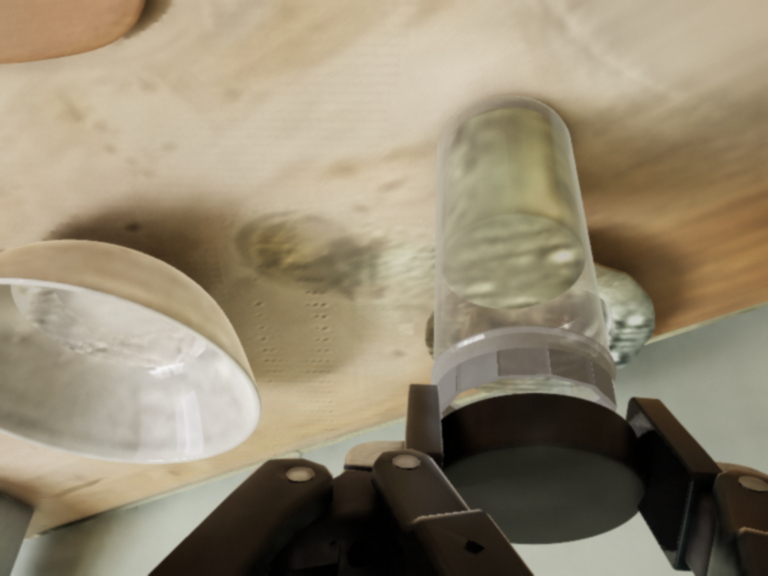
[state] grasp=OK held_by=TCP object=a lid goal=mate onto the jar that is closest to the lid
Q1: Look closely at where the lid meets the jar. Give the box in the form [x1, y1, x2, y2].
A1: [340, 256, 660, 576]
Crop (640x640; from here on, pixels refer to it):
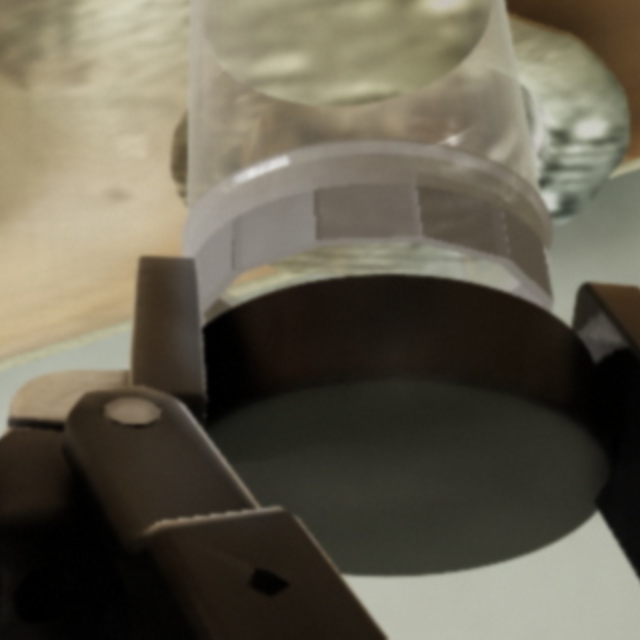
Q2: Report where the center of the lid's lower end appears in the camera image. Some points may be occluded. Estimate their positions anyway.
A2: (376, 391)
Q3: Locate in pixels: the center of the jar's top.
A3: (370, 331)
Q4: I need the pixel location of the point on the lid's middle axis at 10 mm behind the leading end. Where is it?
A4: (383, 468)
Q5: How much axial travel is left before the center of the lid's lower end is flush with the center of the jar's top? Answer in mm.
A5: 7.7 mm
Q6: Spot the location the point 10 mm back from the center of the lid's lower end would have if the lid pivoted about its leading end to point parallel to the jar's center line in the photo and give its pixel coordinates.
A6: (384, 471)
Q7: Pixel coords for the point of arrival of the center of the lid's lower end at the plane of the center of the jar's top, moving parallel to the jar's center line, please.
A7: (371, 333)
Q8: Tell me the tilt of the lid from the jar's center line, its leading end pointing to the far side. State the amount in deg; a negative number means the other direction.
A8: 4.6
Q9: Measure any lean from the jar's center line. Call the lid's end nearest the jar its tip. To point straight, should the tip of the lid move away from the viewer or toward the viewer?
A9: toward
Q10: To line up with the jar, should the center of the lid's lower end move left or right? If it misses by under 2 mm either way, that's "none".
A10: none
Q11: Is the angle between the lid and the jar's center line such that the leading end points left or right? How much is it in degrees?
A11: 0.5° right
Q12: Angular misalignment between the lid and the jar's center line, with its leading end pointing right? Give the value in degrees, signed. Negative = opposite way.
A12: 0.5
